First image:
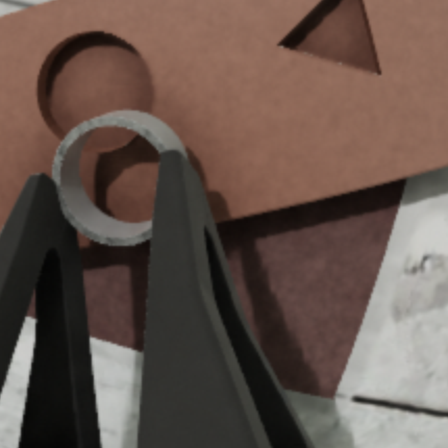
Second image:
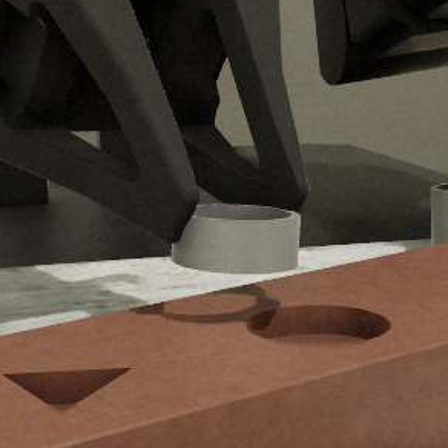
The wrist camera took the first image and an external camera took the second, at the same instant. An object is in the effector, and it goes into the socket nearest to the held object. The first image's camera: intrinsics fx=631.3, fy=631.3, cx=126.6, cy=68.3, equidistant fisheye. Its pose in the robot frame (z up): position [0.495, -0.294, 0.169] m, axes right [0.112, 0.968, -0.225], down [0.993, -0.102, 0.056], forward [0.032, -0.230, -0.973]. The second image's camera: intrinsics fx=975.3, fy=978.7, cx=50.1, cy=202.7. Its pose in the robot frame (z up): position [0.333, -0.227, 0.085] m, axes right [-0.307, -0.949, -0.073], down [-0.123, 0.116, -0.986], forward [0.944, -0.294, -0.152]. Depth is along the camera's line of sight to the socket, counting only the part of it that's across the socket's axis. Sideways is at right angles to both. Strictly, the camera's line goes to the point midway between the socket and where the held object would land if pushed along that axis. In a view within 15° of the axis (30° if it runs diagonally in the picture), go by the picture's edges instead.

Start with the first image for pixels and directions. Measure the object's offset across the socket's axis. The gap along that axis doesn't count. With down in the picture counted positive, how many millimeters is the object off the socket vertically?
20 mm
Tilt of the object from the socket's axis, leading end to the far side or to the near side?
near side
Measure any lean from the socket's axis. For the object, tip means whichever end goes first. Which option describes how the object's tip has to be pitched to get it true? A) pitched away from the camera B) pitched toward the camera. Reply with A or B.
A
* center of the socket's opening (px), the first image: x=93, y=92
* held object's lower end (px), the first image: x=129, y=171
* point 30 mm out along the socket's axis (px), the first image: x=50, y=107
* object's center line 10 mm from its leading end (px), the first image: x=114, y=181
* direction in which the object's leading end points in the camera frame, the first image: [0.31, -0.06, 0.95]
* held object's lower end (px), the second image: x=233, y=261
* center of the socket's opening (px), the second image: x=316, y=323
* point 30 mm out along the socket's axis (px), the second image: x=312, y=180
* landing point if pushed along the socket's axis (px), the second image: x=236, y=311
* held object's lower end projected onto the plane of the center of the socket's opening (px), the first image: x=139, y=161
